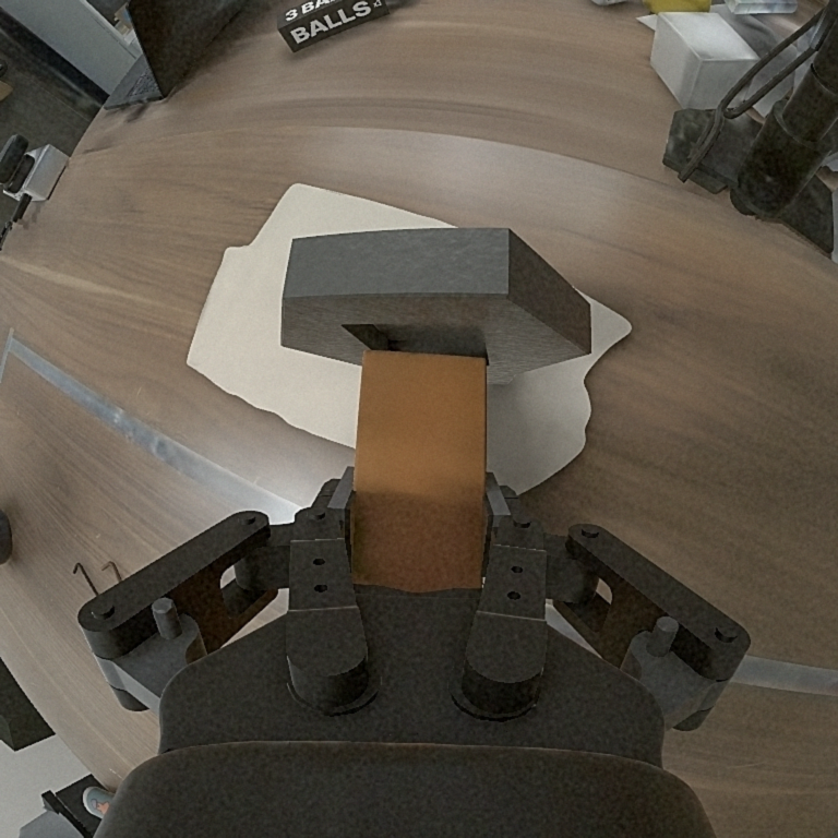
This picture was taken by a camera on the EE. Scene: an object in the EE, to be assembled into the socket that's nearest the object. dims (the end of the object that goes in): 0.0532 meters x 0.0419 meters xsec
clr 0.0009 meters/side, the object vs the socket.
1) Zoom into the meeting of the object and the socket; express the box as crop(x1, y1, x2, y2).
crop(280, 260, 640, 620)
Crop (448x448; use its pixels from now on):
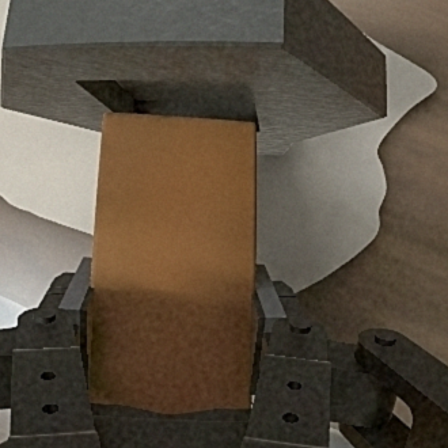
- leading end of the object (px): (178, 146)
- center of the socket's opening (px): (180, 109)
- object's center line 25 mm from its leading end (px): (172, 224)
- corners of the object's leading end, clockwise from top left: (103, 109), (257, 120), (234, 174), (119, 167)
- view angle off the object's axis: 71 deg
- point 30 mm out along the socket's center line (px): (172, 213)
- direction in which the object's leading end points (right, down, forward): [0.07, -0.97, 0.24]
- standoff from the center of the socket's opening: 8 mm
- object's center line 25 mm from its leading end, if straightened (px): (172, 226)
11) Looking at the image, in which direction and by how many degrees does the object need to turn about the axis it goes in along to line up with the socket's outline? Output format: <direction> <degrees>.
counterclockwise 11
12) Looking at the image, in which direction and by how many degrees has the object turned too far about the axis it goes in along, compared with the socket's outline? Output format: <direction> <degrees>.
clockwise 11
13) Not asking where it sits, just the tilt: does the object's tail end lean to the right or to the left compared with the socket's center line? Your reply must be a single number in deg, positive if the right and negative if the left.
0
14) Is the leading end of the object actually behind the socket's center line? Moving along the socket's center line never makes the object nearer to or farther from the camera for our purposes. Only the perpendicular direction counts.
yes
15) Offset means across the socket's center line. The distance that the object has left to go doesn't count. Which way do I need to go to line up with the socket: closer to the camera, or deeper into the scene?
Closer to the camera.
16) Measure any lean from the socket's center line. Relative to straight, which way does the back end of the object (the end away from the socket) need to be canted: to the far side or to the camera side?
Far side
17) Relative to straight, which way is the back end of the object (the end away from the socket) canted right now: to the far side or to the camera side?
Camera side
